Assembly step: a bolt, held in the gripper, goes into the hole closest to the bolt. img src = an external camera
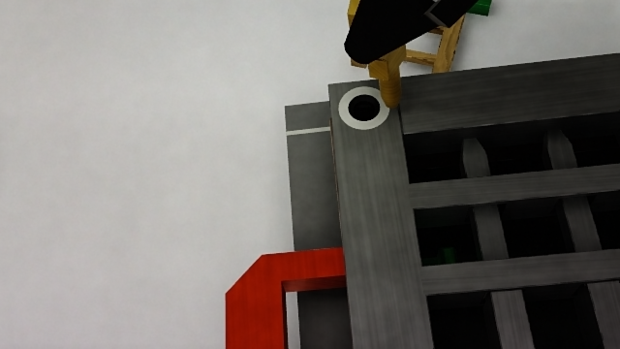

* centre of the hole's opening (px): [364, 107]
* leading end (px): [392, 104]
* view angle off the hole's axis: 33°
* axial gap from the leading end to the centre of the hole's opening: 3.4 mm
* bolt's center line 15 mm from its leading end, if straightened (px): [393, 73]
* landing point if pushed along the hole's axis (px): [391, 111]
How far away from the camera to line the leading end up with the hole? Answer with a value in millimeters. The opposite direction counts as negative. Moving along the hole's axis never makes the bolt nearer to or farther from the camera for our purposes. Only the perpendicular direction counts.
1.3
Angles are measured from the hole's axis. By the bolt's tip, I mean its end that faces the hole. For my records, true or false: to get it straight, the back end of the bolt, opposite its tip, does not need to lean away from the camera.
True
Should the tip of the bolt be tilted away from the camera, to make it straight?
Yes
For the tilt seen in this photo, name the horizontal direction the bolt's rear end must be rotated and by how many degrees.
Right, 5°
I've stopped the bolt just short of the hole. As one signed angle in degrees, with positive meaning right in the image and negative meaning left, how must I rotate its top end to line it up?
5°
